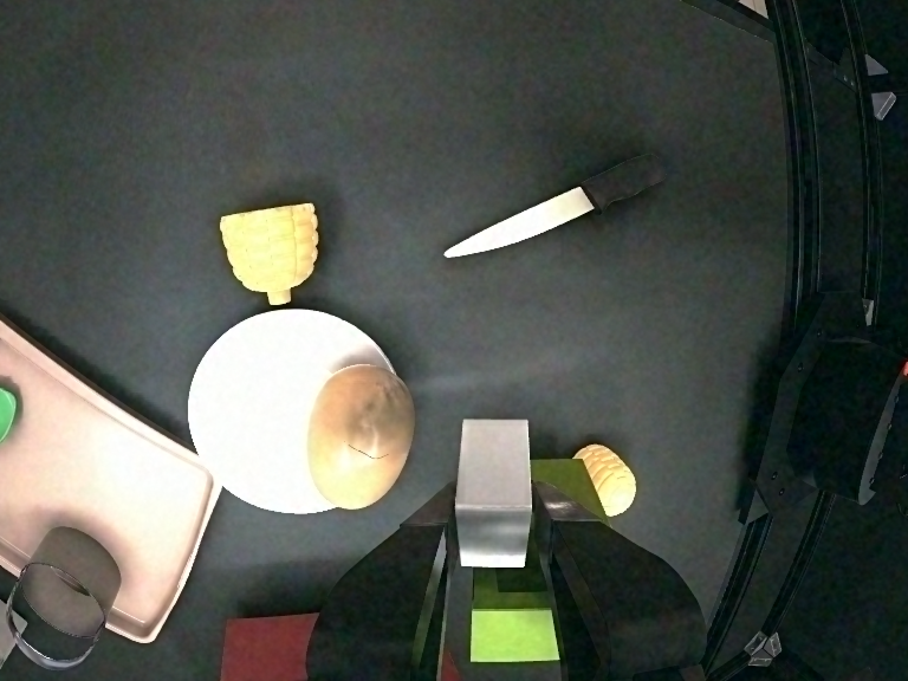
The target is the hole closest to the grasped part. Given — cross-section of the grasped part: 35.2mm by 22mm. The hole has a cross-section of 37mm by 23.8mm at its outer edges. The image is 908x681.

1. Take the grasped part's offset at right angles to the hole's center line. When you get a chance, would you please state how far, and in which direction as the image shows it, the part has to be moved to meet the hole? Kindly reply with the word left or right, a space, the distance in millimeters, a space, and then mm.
right 13 mm

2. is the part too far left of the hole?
yes

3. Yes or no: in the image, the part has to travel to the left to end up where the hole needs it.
No

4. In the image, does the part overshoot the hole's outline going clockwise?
Yes.

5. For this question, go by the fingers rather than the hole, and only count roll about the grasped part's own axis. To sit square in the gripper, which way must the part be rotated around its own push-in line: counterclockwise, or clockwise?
It must be rotated counterclockwise, by 2 degrees.

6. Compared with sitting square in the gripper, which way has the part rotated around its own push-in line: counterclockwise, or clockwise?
It has rotated clockwise, by 2 degrees.

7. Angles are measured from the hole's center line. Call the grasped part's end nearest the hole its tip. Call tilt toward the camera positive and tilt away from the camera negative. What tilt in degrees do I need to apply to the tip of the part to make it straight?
+22°

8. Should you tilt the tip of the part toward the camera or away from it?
toward
